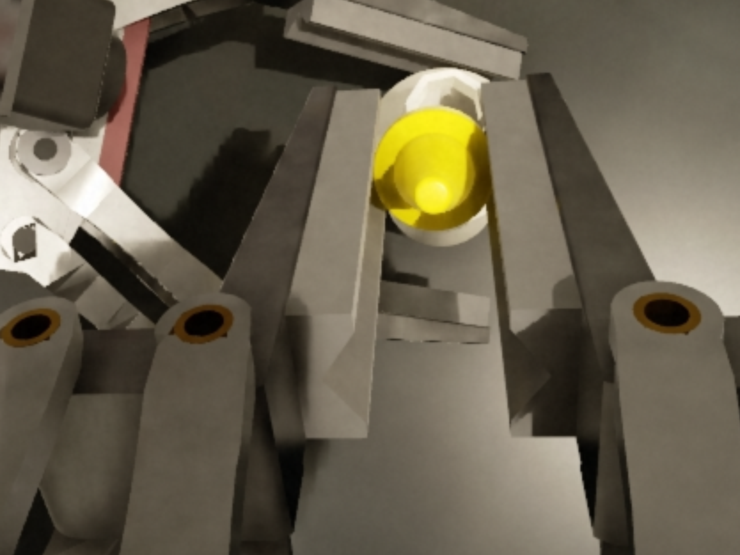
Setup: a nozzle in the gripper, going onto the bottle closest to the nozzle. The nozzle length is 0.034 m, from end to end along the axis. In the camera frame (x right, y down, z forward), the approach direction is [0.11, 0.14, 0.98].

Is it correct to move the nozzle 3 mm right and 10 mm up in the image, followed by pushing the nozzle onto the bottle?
Not yet. Tilt the nozzle's tail end 16.3 degrees up in the image, pivoting on its leading end. Then make that move, and push it straight on.
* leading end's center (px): x=434, y=162
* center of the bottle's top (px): x=447, y=109
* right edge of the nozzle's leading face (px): x=492, y=161
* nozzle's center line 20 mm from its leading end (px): x=433, y=179
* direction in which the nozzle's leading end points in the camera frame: [0.12, -0.15, 0.98]
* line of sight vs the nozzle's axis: 7.7 degrees
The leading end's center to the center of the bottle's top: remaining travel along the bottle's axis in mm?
Unclear when looking along the axis: roughly 0 to 10 mm. A look from the side would settle it.
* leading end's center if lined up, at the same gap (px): x=448, y=103
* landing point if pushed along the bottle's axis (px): x=434, y=165
